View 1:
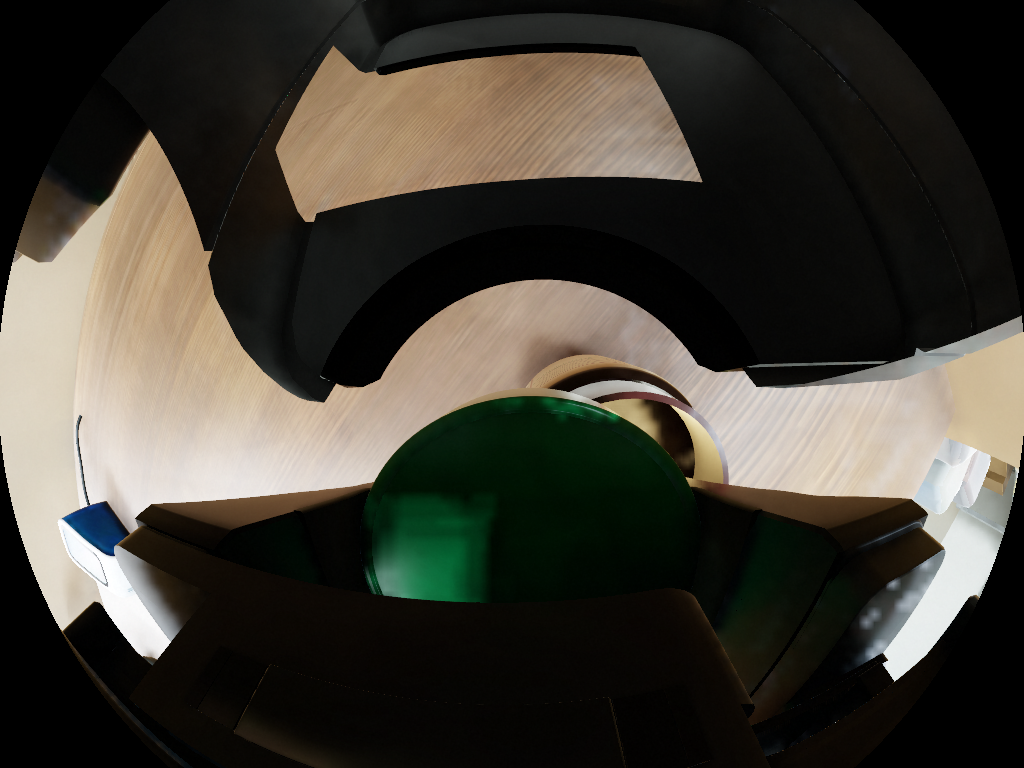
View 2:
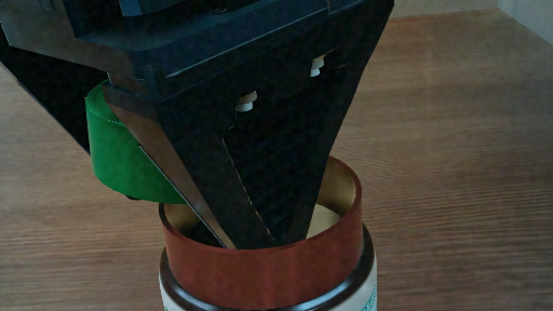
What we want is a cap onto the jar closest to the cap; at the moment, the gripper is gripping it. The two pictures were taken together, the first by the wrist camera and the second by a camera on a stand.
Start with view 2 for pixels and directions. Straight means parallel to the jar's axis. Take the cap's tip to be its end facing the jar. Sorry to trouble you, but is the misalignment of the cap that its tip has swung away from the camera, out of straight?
No
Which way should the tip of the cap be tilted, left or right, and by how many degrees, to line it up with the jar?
Right, 5.8 degrees
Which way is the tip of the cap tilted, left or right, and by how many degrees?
Left, 5.8 degrees
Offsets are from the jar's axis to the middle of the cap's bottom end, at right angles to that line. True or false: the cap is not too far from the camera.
False
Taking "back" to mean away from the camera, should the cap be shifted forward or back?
forward
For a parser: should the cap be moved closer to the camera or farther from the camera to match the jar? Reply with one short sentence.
It should be moved closer to the camera.
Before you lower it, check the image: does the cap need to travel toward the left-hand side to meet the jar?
No
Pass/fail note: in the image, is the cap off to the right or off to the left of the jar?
Off to the left
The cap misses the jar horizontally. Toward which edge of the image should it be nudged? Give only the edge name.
right
